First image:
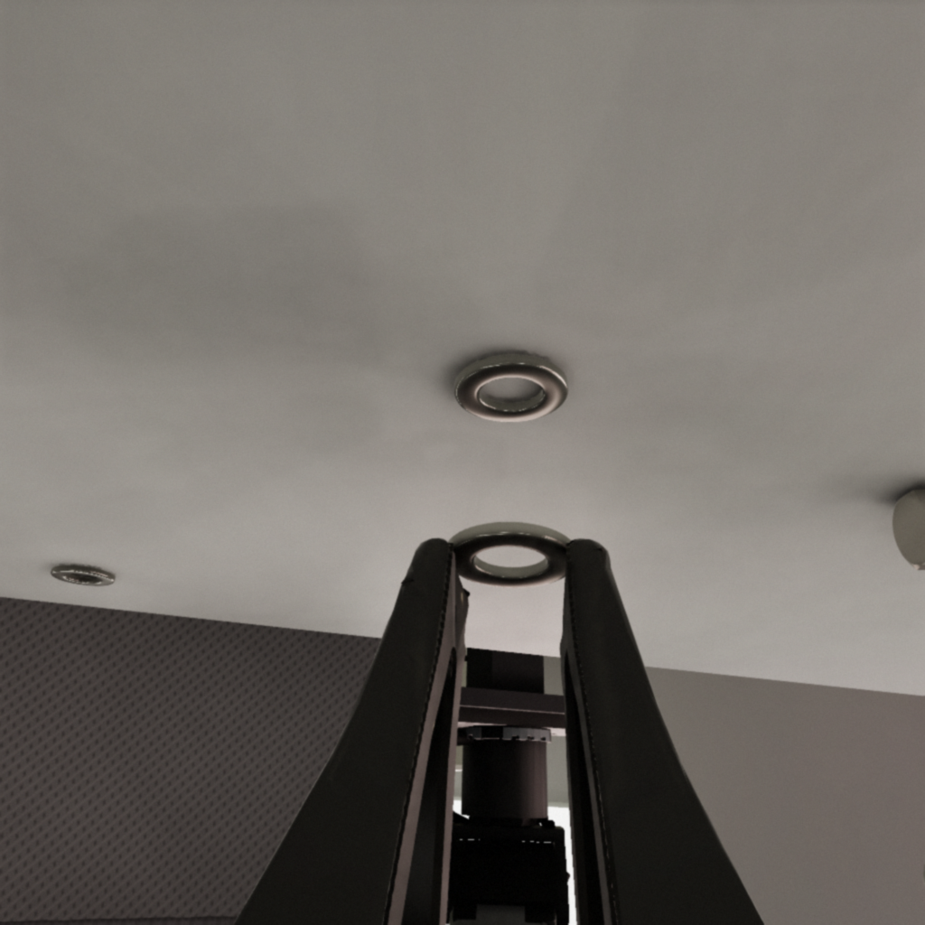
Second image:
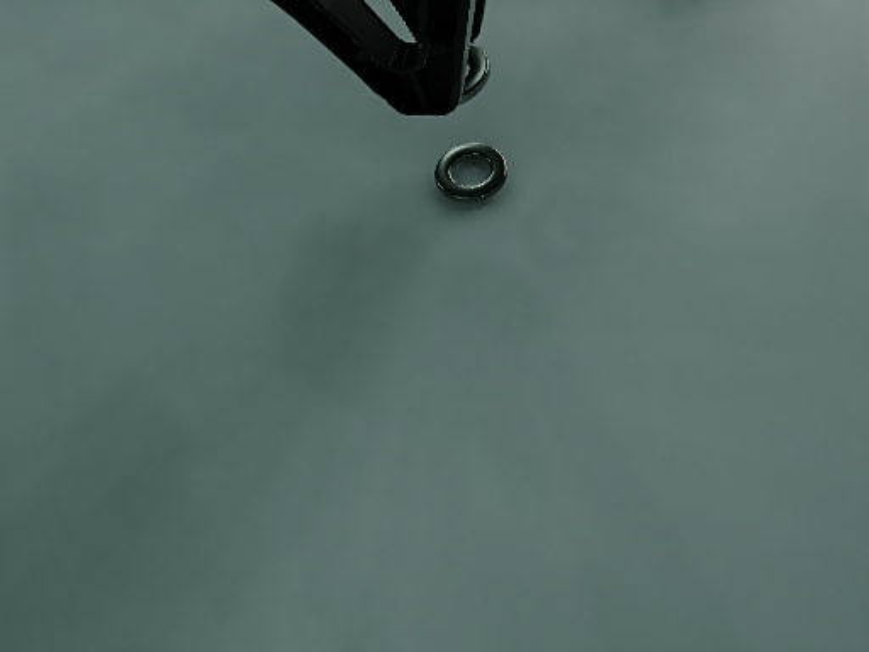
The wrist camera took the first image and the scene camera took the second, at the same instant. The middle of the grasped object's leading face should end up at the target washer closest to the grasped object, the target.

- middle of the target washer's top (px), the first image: (511, 396)
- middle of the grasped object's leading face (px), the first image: (510, 551)
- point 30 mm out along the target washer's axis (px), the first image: (512, 565)
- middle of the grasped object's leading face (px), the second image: (447, 78)
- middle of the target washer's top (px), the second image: (470, 169)
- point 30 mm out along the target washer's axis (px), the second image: (458, 74)
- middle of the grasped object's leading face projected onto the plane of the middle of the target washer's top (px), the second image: (460, 168)
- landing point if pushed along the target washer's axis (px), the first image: (509, 387)
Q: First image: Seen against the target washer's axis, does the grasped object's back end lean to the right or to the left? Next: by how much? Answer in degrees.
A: 1.3° left
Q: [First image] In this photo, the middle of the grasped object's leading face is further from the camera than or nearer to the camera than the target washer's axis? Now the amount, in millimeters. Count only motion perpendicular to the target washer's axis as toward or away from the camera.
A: 3 mm nearer
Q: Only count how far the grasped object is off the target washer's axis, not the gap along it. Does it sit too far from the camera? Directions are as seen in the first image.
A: No.
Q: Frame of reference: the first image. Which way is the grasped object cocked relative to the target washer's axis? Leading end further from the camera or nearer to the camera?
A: further
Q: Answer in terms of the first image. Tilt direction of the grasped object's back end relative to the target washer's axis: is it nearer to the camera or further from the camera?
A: nearer
